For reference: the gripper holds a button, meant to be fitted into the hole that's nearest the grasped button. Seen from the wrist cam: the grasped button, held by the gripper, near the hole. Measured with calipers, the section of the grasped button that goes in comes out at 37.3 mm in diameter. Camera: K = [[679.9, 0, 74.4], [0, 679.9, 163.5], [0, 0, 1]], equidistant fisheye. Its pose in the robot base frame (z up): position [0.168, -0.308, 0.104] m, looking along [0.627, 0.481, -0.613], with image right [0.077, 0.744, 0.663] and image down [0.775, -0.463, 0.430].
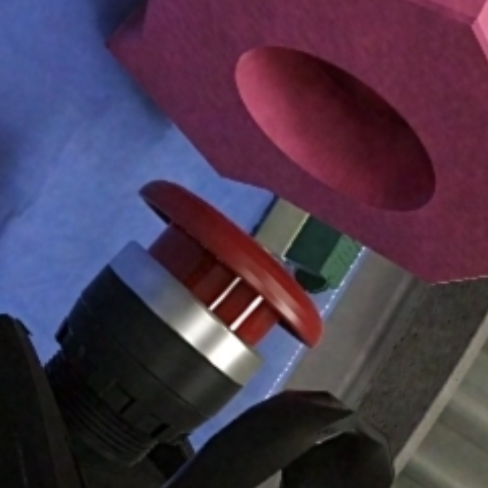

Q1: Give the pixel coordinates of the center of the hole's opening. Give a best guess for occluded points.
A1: (331, 134)
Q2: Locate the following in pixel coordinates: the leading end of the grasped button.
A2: (250, 241)
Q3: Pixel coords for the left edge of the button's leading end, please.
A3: (177, 177)
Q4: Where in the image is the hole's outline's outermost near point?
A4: (366, 84)
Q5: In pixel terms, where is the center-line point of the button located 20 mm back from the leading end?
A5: (165, 336)
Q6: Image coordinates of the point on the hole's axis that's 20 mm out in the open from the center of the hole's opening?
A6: (264, 226)
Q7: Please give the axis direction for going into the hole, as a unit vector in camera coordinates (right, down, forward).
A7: [0.65, -0.74, 0.18]
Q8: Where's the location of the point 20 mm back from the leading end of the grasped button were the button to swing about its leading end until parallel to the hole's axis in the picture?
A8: (171, 342)
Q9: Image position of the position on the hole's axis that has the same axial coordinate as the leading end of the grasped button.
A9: (252, 242)
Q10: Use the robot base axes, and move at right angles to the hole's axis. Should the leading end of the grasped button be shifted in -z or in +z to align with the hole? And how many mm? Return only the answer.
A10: 0 mm
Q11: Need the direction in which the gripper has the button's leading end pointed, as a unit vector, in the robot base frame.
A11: [-0.51, 0.85, 0.12]
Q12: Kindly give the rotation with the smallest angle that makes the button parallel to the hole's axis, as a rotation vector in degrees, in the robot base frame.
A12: [-6, -3, -6]
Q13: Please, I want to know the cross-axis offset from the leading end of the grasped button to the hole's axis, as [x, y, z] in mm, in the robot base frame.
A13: [0.1, 0.0, 0.2]
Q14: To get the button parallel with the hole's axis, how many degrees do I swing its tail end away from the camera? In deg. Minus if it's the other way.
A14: -9
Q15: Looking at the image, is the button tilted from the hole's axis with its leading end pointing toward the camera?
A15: yes
